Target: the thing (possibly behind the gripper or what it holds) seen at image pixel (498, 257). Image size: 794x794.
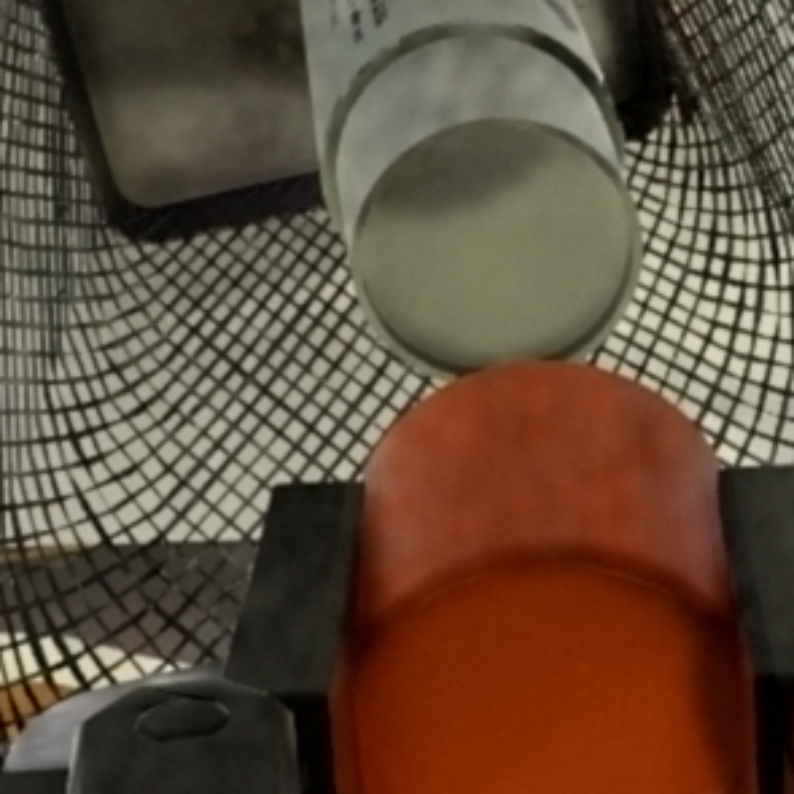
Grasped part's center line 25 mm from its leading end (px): (552, 731)
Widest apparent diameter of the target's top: 294 px
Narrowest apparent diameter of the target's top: 265 px
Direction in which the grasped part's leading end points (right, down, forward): [-0.05, -0.53, 0.84]
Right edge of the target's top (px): (641, 221)
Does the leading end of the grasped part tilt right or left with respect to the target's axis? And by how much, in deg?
Right, 5.9°
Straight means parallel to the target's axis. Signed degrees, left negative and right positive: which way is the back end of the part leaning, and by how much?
-5.9°
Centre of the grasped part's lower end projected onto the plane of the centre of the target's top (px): (498, 343)
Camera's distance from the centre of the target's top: 19.8 cm
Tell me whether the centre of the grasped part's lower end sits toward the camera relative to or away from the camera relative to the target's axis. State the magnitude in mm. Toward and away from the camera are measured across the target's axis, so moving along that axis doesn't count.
Away, 7.6 mm
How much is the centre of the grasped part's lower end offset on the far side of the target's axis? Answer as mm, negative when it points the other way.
+7.6
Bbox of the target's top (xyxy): [349, 116, 643, 389]
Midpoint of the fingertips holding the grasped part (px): (549, 600)
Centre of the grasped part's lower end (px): (544, 528)
